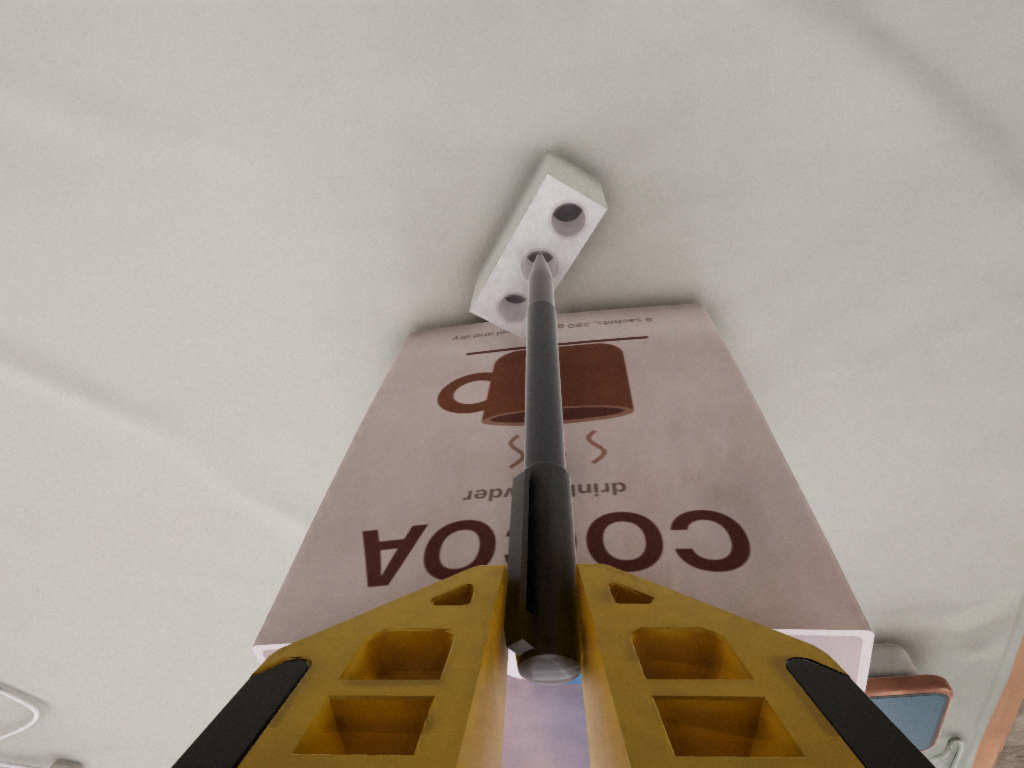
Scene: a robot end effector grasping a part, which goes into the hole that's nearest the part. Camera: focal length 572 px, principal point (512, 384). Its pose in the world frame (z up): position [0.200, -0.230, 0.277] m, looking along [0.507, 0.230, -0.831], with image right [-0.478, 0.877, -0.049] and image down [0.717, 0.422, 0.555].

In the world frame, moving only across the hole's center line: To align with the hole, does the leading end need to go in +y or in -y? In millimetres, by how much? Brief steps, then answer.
Move right ≈ 0.1 mm, along [-0.48, 0.88, 0.00]
Move away from the camera ≈ 5.7 mm, along [0.88, 0.48, 0.00]
y: 0.1 × 0.88 + 5.7 × 0.48 = 2.8 mm
Answer: +y, 2.8 mm
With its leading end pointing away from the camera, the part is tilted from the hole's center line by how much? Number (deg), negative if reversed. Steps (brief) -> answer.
Leading end at (539, 252)
50 mm back along its center line: (541, 327)
If it were straight, that would be at (538, 317)
The difference has a component of 10.3 px away from the camera
At about 3.13 px/mm, that's 10.3 / 3.13 = 3.3 mm
Its rear end leans asin(3.3 / 50) = 4° that way, so its leading end points toward the camera
Answer: -4
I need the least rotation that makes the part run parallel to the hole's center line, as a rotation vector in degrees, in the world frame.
[3, -3, 0]
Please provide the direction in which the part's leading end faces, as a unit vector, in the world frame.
[-0.05, -0.05, -1.00]
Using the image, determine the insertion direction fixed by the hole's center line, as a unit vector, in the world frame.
[0.00, 0.00, -1.00]
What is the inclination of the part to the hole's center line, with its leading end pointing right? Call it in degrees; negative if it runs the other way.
-1
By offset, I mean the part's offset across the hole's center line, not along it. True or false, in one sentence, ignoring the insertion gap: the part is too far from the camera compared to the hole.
False, it is not too far from the camera.
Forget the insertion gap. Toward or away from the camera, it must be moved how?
Away from the camera
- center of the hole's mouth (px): (539, 266)
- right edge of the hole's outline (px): (556, 266)
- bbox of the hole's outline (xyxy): [523, 250, 556, 281]
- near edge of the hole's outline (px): (540, 250)
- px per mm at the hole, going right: 2.8
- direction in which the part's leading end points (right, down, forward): [0.03, -0.61, 0.79]
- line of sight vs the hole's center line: 22°
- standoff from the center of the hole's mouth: 1.4 mm
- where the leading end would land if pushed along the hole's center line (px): (539, 251)
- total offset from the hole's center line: 5.7 mm
